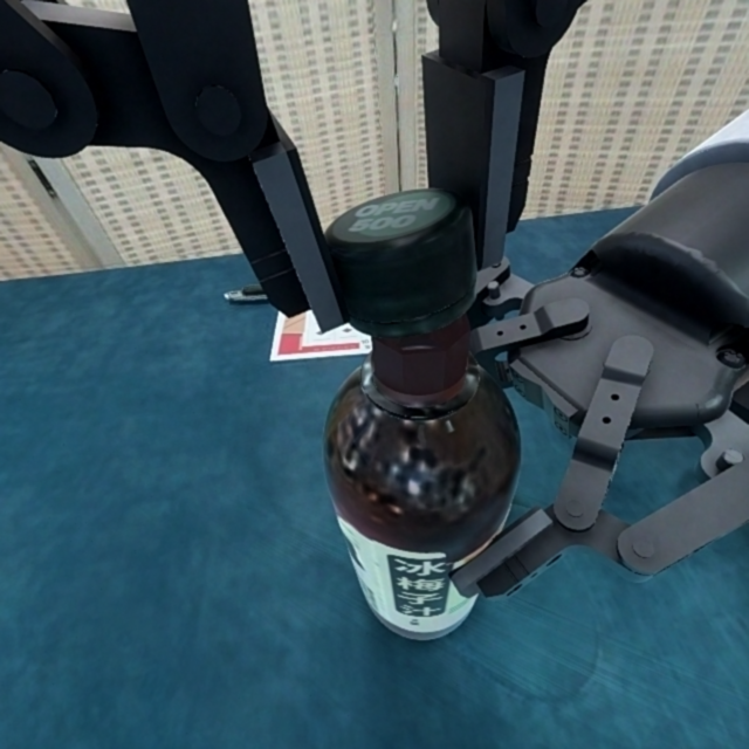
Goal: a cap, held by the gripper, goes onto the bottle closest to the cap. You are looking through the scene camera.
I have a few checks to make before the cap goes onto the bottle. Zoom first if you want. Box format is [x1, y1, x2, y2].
[300, 180, 560, 440]
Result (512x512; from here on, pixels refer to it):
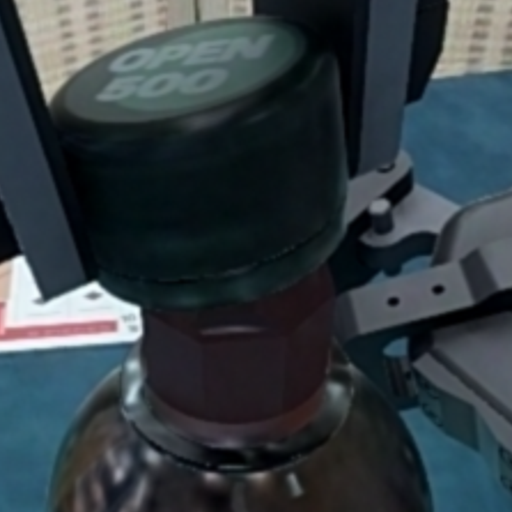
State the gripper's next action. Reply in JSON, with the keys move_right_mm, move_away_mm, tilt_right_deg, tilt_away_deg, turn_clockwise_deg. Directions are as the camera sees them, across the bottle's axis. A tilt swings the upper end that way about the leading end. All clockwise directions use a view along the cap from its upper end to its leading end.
{"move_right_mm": 2.0, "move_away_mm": 1.0, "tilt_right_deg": 9, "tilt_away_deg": -6, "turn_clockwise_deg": 0}
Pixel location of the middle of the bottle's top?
[232, 274]
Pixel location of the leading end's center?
[215, 233]
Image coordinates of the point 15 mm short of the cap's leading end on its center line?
[188, 105]
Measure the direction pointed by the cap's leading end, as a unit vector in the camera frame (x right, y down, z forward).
[0.23, 0.74, 0.63]
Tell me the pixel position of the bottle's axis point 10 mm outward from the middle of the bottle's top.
[232, 204]
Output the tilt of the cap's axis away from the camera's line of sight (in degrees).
60°
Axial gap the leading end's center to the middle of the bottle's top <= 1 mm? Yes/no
No
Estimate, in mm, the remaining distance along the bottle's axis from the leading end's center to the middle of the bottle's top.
7 mm
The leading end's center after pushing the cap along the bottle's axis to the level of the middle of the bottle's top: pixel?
[216, 281]
